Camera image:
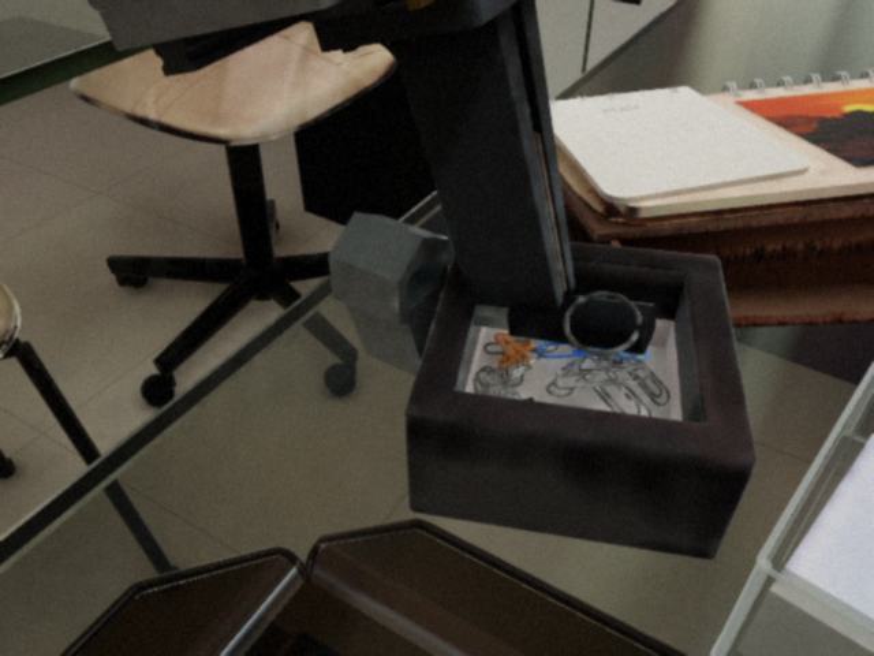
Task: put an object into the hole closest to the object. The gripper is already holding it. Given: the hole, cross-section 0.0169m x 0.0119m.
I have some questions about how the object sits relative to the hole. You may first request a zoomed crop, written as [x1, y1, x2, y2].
[380, 180, 660, 460]
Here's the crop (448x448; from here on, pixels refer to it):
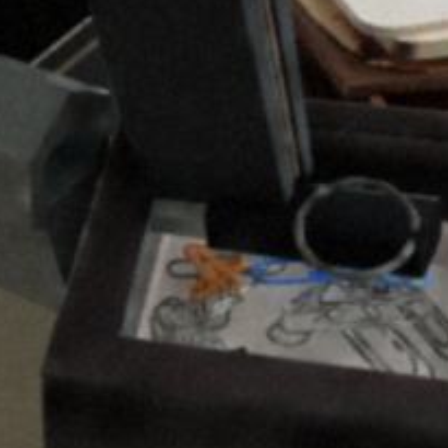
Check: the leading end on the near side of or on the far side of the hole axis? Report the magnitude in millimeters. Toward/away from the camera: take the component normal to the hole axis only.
Far side, 4.2 mm
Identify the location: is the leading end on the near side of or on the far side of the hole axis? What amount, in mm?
Far side, 4.2 mm
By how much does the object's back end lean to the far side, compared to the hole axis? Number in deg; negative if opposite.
-3
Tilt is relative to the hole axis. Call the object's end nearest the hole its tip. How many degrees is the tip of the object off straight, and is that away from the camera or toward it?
3°, away from the camera
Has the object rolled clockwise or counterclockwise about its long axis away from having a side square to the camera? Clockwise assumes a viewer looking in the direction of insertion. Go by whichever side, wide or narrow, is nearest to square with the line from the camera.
Counterclockwise
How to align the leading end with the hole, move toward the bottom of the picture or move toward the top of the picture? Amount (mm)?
Up, 1.4 mm
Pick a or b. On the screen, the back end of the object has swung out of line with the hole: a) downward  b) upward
b
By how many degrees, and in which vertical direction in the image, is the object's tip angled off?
12° down
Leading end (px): (161, 203)
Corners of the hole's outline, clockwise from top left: (44, 157), (97, 111), (97, 164), (46, 211)
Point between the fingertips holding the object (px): (228, 181)
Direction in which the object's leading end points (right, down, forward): [-0.87, -0.13, 0.47]
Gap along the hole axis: 17.4 mm
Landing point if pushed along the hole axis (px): (79, 172)
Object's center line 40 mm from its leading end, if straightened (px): (376, 285)
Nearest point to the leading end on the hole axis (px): (156, 192)
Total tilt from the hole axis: 13 degrees
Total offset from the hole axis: 4.4 mm
